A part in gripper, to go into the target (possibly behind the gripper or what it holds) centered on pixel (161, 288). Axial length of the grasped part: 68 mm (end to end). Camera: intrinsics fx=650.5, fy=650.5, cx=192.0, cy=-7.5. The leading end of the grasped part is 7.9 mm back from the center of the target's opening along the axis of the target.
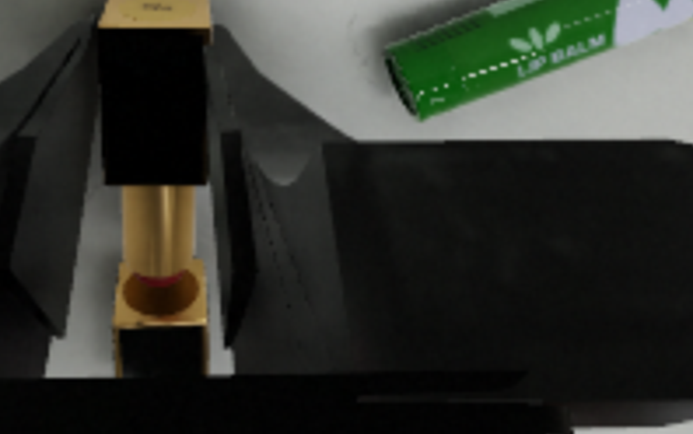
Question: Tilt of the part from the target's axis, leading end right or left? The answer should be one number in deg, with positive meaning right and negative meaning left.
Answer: -1
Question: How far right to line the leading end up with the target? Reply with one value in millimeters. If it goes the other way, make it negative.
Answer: 0
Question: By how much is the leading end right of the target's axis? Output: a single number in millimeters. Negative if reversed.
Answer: 0
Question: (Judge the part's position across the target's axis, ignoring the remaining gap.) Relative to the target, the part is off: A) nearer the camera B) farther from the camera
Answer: A
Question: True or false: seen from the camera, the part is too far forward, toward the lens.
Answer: True
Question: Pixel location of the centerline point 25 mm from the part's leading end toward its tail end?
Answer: (158, 182)
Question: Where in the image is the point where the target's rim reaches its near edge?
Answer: (162, 317)
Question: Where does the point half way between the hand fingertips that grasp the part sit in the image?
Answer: (157, 15)
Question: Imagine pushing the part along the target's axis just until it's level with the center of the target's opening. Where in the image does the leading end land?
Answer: (159, 297)
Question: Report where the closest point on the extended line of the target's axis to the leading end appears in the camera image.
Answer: (160, 262)
